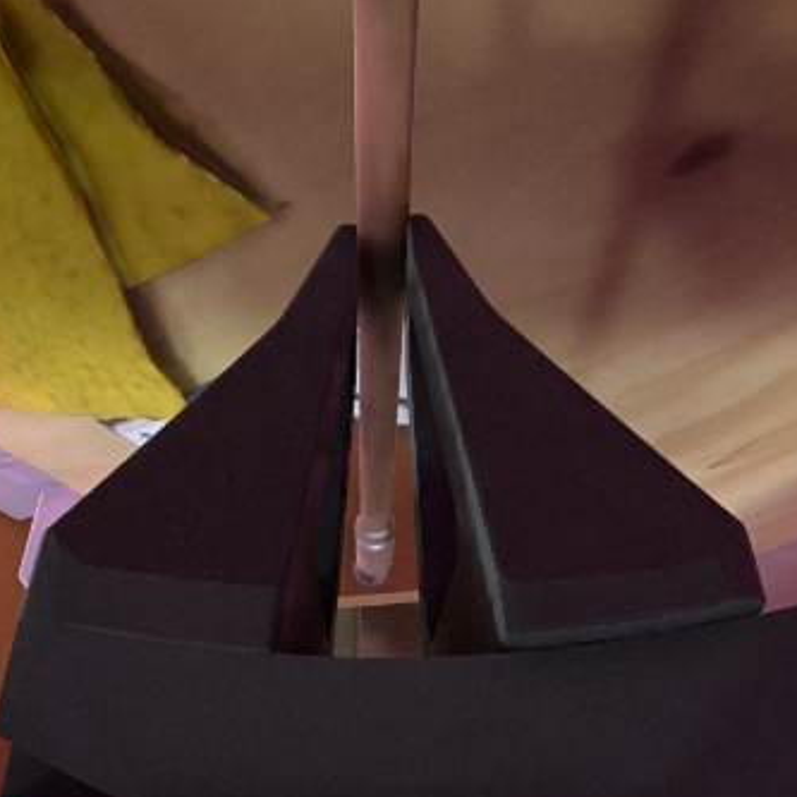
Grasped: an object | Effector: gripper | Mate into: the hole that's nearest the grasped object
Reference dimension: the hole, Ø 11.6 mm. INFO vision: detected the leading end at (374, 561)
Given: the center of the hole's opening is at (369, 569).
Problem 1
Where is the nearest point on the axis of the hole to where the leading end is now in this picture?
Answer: (399, 547)
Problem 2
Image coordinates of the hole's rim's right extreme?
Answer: (385, 571)
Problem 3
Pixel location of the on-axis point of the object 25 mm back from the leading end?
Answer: (375, 535)
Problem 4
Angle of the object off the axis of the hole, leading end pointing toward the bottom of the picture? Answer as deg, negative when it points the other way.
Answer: 1
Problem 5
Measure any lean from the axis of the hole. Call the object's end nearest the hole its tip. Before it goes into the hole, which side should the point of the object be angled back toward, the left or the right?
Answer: It should be angled back toward the left.
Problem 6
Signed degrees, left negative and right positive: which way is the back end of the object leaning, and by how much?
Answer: -21°
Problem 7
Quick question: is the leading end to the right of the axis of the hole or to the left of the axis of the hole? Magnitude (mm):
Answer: 8.9 mm left
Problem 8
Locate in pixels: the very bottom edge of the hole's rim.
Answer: (370, 585)
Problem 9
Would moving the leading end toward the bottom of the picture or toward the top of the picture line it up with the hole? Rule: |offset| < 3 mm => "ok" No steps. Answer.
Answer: up
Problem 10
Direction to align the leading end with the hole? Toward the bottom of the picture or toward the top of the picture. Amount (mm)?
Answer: 6.1 mm up
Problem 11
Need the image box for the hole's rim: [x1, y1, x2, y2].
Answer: [354, 555, 385, 584]
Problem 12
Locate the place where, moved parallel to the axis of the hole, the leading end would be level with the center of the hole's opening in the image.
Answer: (345, 583)
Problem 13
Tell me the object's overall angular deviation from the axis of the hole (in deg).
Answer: 21
